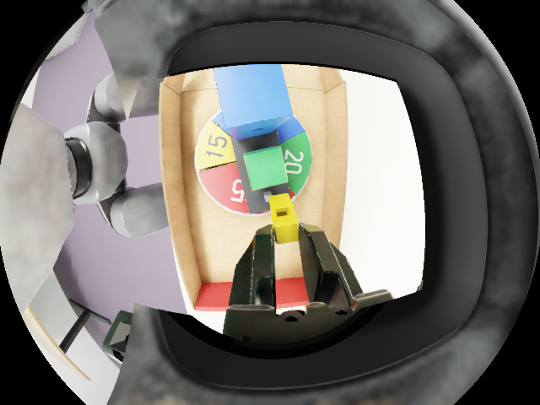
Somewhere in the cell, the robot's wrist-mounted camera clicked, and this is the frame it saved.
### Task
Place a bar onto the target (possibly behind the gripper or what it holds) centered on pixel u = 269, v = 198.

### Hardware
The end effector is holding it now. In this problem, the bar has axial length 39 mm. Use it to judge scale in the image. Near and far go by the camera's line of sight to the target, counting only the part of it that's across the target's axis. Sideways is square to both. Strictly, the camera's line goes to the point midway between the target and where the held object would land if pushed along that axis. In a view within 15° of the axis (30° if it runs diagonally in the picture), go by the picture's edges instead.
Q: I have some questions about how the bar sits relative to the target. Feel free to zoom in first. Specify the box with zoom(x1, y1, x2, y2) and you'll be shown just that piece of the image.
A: zoom(220, 150, 320, 250)
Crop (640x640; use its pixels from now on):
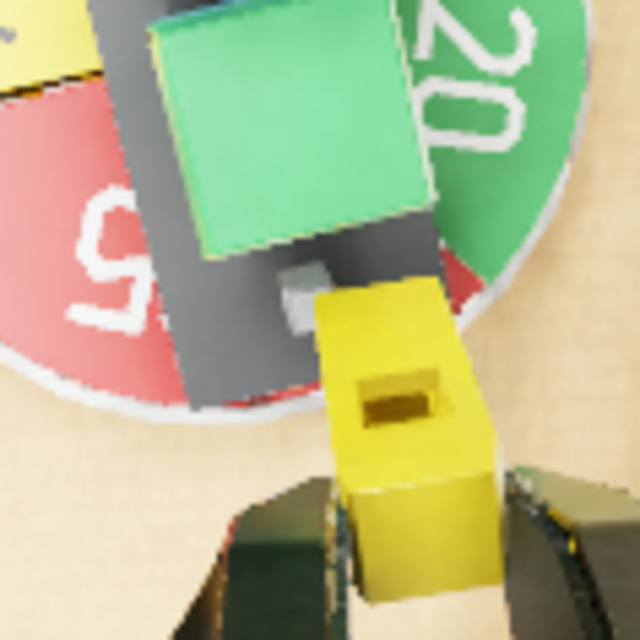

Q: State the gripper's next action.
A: Swing the bar's tail end 7° right and 8° closer to the camera, pivoting on its leading end. Twist it 3° counterclockwise, as seen from its tail end. Shift the bar 5.7 mm left. Then push it straight on.

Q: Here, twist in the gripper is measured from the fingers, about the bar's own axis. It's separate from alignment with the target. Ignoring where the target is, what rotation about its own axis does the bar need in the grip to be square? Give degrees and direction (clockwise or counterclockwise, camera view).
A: 6° clockwise

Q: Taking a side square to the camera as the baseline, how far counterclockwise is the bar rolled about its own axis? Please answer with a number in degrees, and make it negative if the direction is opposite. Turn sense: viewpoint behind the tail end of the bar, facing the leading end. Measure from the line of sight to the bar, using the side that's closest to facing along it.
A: -5

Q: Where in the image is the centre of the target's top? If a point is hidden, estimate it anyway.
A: [314, 309]

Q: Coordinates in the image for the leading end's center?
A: [382, 340]

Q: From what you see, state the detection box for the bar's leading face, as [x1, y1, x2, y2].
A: [311, 274, 450, 404]

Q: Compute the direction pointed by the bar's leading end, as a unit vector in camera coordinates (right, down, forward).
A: [-0.06, -0.43, 0.90]

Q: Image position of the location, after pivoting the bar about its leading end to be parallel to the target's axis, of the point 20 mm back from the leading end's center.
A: [416, 397]

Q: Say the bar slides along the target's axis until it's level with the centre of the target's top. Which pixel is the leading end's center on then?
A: [354, 293]
